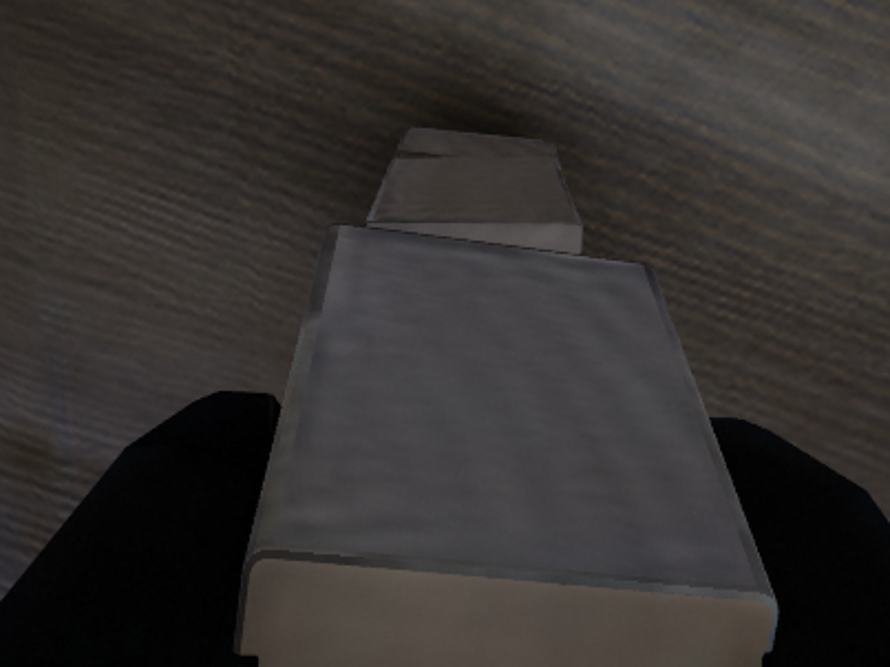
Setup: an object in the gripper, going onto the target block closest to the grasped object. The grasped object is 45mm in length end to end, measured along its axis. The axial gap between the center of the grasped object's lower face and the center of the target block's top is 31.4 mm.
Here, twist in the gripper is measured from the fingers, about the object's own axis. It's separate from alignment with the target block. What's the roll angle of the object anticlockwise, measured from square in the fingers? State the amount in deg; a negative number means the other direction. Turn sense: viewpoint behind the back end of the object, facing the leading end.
-4
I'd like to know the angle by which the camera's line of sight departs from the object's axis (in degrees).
43°
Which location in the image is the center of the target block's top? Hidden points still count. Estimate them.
(473, 315)
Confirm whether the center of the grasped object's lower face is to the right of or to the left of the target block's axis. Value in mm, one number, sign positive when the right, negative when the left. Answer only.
0.4
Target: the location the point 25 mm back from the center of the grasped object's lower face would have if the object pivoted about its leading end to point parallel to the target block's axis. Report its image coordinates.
(465, 565)
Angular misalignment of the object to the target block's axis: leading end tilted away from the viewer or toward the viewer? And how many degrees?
toward, 11°
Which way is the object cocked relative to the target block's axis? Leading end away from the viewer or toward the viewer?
toward
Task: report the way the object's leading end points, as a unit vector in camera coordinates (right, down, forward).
[0.01, -0.44, 0.90]
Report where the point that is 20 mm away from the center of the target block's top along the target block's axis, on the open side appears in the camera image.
(469, 398)
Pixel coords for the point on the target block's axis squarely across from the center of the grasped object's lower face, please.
(465, 464)
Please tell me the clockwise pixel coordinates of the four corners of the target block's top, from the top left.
(363, 220), (584, 222), (577, 404), (370, 402)
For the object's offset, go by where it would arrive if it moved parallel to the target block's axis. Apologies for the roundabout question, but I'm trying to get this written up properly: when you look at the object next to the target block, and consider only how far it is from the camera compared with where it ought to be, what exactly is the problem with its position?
It's too close to the camera
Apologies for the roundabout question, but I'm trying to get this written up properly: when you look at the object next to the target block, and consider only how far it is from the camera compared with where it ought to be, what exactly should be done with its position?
Move it farther from the camera
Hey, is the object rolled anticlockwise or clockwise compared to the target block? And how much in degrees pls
clockwise, 7°
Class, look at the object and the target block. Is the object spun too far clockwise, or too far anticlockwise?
clockwise
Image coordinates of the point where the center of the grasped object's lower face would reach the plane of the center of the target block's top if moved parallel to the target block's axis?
(480, 238)
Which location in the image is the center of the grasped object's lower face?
(474, 362)
